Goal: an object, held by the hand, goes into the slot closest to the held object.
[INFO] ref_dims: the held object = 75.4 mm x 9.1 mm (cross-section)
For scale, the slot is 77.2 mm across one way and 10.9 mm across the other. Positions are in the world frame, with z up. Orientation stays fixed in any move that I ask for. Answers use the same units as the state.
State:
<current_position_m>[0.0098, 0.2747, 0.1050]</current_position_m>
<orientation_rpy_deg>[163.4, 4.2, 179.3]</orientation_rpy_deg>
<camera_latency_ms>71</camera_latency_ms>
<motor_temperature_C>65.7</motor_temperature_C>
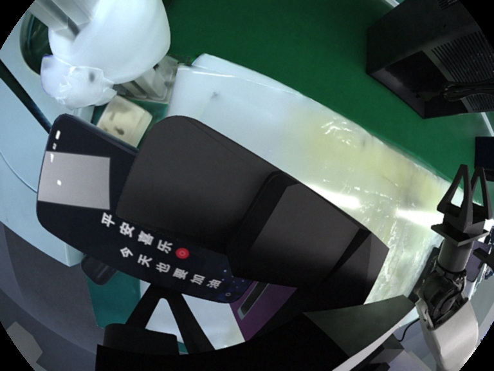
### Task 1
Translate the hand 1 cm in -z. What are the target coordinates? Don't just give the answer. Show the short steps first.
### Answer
Now at [0.0098, 0.2747, 0.1050]
Move by [0.0000, 0.0000, -0.0100]
x: 0.0098 + 0.0000 = 0.0098
y: 0.2747 + 0.0000 = 0.2747
z: 0.1050 - 0.0100 = 0.0950
Answer: [0.0098, 0.2747, 0.0950]

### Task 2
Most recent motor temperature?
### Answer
65.7 C
